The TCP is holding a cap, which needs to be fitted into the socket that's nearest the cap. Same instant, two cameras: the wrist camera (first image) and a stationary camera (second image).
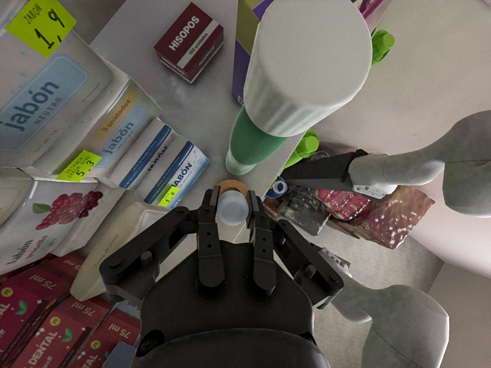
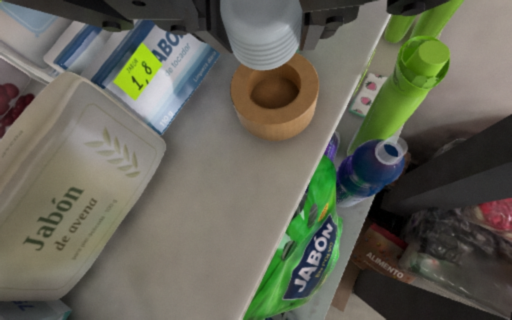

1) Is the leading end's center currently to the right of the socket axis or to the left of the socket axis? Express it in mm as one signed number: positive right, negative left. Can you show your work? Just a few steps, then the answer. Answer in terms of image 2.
Leading end at [265, 36], socket at [273, 84]
Gap along the axis ≈ 36.7 mm
Pushed straight in, it lands at [270, 86]
Its miss has a component of 2.8 px left
Scale that way ≈ 1.76 px/mm
Offset = 2.8 / 1.76 = 1.6 mm
Final answer: -1.6

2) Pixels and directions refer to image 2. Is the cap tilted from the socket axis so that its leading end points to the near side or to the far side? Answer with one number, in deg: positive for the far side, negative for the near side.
+12

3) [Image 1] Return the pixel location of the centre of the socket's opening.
[231, 199]

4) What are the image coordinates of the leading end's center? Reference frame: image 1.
[232, 204]

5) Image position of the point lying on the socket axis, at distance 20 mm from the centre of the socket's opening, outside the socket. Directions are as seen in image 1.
[232, 200]

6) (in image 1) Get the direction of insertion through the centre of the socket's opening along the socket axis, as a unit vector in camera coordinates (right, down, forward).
[-0.15, -0.02, 0.99]

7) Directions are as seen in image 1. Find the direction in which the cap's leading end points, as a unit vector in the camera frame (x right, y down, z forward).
[-0.13, -0.22, 0.97]

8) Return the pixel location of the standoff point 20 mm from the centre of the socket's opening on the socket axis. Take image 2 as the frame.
[271, 60]

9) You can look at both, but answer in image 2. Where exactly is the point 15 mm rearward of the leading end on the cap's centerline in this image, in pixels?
[261, 12]

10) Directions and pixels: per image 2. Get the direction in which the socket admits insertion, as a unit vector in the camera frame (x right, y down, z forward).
[0.12, 0.31, 0.94]

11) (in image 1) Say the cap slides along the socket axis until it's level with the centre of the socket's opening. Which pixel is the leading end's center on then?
[229, 199]

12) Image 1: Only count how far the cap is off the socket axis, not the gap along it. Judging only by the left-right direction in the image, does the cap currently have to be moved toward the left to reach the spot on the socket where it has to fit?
No

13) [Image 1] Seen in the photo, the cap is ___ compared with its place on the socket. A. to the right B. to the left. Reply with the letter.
B
